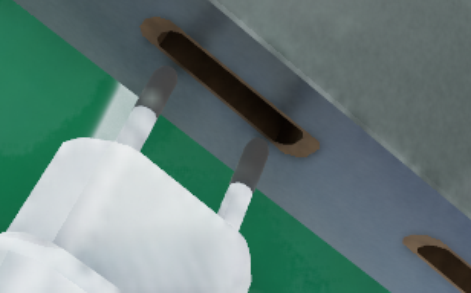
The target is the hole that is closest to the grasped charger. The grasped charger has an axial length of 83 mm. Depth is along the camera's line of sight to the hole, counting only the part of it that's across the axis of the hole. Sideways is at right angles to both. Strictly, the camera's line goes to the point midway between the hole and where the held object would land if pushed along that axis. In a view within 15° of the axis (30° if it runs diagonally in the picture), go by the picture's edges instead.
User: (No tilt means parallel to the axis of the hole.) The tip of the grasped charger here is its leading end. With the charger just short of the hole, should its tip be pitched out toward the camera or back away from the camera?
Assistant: Out toward the camera
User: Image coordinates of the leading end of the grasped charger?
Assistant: [215, 106]
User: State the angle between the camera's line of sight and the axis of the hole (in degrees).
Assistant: 65.5 degrees
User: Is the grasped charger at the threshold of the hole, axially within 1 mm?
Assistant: Yes
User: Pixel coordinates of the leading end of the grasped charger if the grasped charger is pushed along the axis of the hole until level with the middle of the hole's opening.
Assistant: [217, 103]
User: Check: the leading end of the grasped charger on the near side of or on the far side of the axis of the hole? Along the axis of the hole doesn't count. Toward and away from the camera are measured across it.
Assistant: Far side
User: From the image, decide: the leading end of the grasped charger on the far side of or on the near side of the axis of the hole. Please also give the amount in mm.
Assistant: Far side, 6.8 mm
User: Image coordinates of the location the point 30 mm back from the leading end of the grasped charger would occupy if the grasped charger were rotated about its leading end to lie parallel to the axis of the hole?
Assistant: [101, 289]
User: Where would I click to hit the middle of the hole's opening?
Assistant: [231, 89]
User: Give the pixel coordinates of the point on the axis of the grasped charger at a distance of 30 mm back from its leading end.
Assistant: [133, 279]
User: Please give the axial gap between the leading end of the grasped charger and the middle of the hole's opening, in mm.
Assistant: 0.6 mm
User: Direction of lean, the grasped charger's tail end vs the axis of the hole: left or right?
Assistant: Right
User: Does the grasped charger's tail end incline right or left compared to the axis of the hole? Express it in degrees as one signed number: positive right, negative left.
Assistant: 5.3
